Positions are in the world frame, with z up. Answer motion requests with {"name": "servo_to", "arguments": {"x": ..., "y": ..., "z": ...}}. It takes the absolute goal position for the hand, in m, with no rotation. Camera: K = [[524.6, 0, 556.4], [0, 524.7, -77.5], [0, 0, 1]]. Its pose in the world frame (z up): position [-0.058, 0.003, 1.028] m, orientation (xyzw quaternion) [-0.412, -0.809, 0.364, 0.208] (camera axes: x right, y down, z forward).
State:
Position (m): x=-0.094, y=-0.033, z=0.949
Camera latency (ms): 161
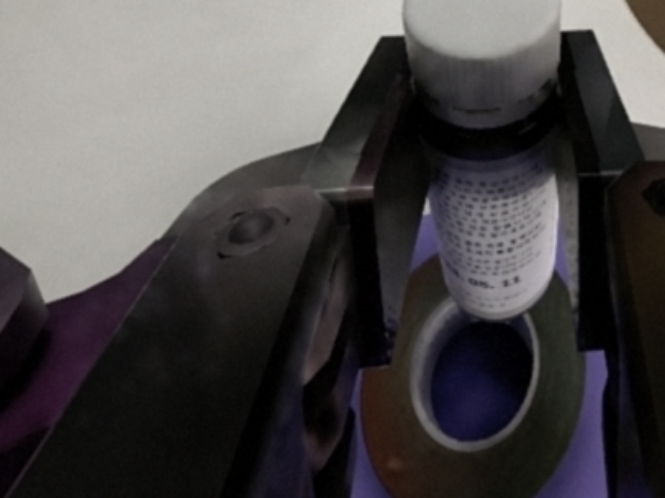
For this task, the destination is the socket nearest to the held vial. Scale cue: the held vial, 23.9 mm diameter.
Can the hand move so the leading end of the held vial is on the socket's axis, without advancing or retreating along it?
{"name": "servo_to", "arguments": {"x": -0.081, "y": -0.030, "z": 0.949}}
